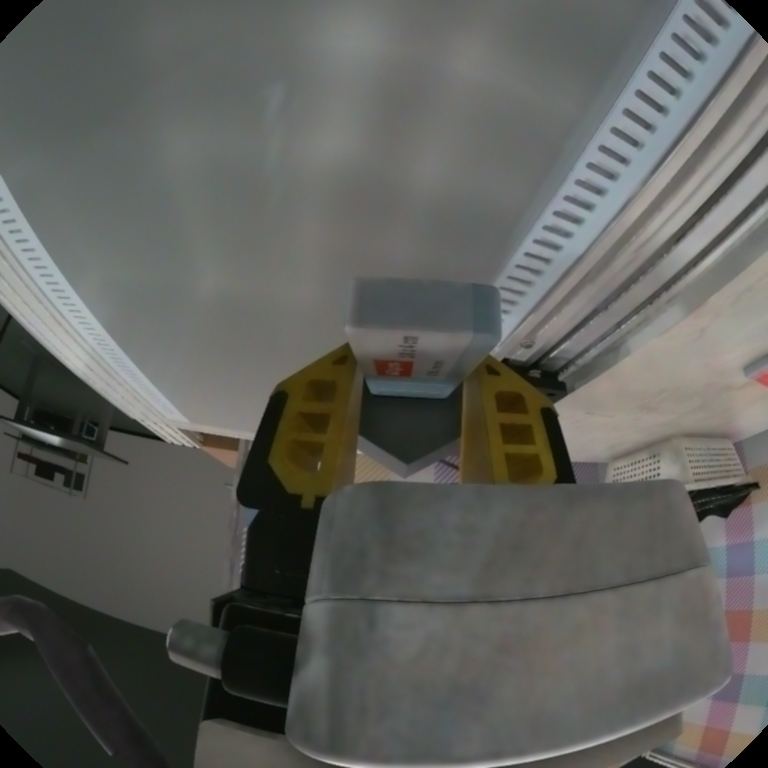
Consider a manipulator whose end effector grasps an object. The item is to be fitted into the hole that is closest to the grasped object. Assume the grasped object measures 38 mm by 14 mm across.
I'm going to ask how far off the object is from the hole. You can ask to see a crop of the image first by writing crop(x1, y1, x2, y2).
crop(260, 110, 610, 460)
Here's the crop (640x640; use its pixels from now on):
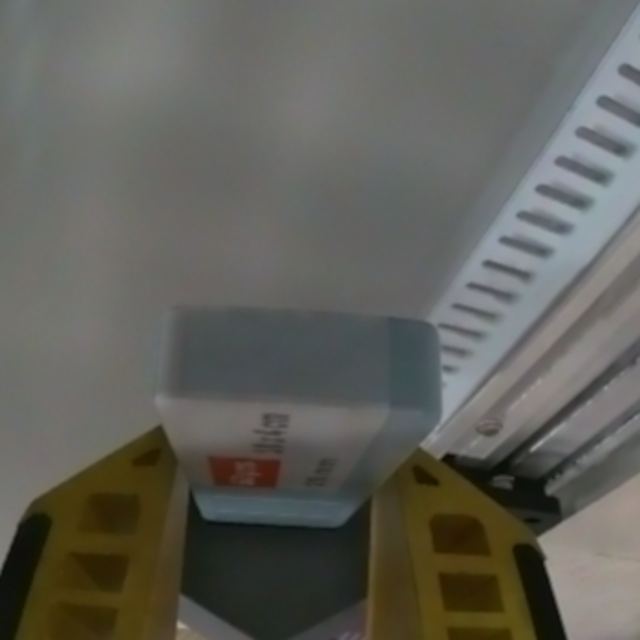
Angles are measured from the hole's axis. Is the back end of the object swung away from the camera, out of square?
No
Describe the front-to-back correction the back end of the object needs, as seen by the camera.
Leaning away from the camera
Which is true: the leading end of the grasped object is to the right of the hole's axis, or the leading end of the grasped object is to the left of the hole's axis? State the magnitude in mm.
0.3 mm left
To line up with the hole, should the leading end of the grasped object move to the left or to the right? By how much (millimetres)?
0.3 mm right
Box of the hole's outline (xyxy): [202, 475, 344, 530]
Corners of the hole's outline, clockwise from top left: [205, 475], [343, 481], [344, 530], [202, 524]
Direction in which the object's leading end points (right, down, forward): [0.03, 0.18, 0.98]
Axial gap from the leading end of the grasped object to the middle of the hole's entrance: 1.5 mm
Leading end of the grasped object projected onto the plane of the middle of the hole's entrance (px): [273, 501]
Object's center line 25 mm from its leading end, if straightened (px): [278, 456]
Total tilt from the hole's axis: 14.0 deg
